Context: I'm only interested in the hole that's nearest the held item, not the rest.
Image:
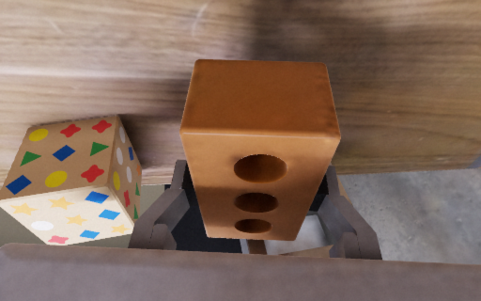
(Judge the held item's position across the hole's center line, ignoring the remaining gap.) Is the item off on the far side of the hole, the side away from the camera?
No

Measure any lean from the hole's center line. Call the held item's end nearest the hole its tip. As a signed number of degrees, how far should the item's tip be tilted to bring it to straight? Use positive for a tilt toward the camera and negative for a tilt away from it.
+6°

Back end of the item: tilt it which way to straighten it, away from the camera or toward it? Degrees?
Away from the camera, 6°

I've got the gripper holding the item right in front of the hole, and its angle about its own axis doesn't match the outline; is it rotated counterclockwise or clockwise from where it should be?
It's rotated 13° clockwise from where it should be.

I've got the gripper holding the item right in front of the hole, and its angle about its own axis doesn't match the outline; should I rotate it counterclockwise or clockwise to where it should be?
Rotate it 13° counterclockwise.

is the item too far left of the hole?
yes

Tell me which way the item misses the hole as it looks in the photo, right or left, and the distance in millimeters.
Left, 32 millimeters
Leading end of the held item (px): [251, 210]
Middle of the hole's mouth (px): [300, 219]
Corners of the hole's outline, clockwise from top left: [253, 199], [327, 188], [352, 241], [267, 256]
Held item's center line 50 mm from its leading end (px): [254, 167]
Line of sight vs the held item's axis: 25°
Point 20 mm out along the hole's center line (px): [306, 203]
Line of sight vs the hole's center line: 31°
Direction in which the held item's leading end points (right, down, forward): [0.00, 0.59, 0.81]
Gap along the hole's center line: 14 mm
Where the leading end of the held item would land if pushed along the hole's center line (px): [250, 220]
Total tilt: 6°
